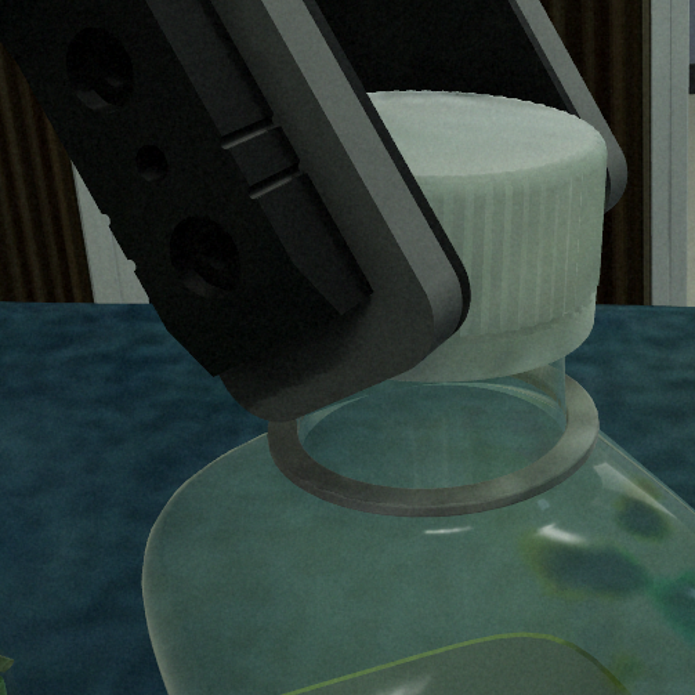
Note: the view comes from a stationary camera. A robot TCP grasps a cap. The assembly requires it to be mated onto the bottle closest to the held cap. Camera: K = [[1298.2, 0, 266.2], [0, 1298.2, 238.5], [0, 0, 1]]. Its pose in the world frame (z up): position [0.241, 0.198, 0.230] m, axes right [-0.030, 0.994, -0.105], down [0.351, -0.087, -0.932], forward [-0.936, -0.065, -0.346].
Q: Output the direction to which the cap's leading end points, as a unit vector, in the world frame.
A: [0.01, -0.09, -1.00]
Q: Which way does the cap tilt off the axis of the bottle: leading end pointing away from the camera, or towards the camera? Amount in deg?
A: Towards, 1°
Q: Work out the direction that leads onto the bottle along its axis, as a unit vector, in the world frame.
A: [0.00, 0.00, -1.00]
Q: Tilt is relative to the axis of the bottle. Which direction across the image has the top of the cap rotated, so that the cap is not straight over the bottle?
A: Right
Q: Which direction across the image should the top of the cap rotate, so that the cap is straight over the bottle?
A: Left
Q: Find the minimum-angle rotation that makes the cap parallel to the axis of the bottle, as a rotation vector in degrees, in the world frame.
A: [5, 1, 0]
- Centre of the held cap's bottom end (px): (419, 308)
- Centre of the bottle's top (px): (429, 416)
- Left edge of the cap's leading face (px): (251, 304)
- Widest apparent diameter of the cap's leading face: 343 px
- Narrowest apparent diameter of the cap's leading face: 134 px
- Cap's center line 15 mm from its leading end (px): (424, 155)
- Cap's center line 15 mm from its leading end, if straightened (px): (409, 156)
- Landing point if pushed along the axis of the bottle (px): (427, 416)
